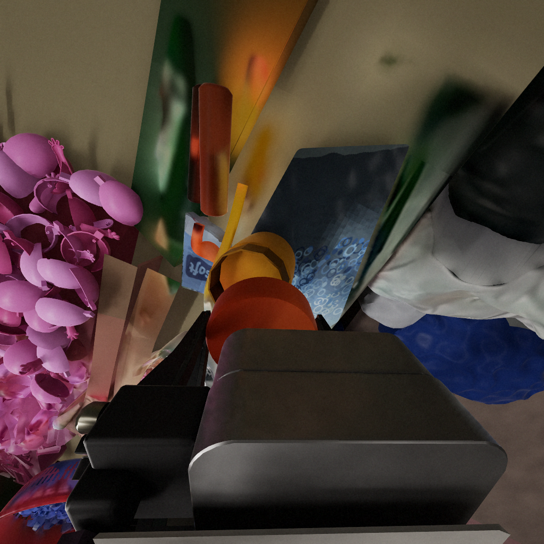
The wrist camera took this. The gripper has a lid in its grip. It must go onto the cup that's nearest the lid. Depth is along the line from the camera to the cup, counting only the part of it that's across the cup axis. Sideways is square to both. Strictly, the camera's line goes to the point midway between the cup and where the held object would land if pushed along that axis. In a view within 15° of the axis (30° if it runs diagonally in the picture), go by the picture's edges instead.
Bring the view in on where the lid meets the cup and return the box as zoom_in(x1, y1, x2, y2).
zoom_in(150, 150, 370, 370)
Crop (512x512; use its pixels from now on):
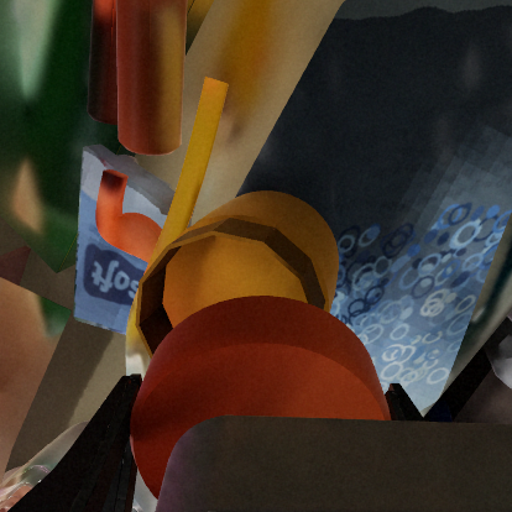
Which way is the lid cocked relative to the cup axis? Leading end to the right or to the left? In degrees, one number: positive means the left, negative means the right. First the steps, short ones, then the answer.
Leading end at [262, 397]
10 mm back along its center line: [262, 419]
If it were straight, that would be at [255, 416]
The difference has a component of 7.5 px to the right
At about 3.49 px/mm, that's 7.5 / 3.49 = 2.1 mm
Its back end leans asin(2.1 / 10) = 12° that way, so its leading end points to the left
Final answer: +12
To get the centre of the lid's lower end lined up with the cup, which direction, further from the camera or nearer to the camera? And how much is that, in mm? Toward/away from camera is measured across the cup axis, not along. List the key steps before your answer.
Leading end at [262, 397], cup at [224, 324]
Gap along the axis ≈ 18.6 mm
Pushed straight on, it lands at [273, 368]
Its miss has a component of 17.0 px further from the camera
Scale that way ≈ 2.62 px/mm
Offset = 17.0 / 2.62 = 6.5 mm
Final answer: 6.5 mm nearer
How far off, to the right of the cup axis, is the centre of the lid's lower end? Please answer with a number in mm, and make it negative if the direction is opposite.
+21.5
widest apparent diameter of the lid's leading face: 232 px
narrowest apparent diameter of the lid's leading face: 190 px
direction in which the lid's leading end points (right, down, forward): [-0.03, -0.41, 0.91]
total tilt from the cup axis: 12 degrees
